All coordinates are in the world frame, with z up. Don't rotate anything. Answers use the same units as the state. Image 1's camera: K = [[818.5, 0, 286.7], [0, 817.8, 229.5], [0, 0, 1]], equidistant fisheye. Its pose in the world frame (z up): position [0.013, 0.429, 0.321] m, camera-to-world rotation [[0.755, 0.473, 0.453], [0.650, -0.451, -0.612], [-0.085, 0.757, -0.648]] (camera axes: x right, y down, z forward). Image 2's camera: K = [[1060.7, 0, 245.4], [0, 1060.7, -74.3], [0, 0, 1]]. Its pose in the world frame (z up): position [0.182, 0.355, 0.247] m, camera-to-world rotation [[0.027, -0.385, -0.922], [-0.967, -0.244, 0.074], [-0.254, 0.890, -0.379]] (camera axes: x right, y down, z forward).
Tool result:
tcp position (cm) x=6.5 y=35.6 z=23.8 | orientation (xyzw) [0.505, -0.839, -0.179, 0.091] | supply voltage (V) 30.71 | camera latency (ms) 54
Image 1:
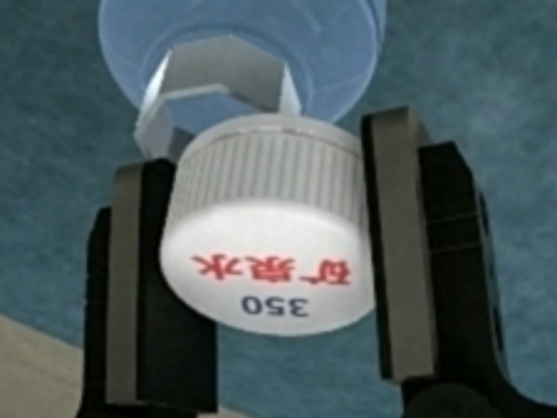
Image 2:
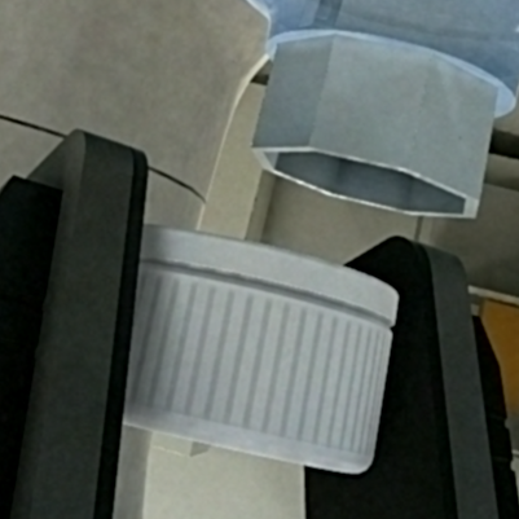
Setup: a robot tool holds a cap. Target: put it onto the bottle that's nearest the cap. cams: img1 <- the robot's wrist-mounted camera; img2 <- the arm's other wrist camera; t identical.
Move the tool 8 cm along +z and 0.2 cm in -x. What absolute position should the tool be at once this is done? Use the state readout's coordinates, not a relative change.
x=6.3 y=35.6 z=31.8
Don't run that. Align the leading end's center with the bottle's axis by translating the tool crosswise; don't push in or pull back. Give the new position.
x=5.8 y=34.5 z=23.8
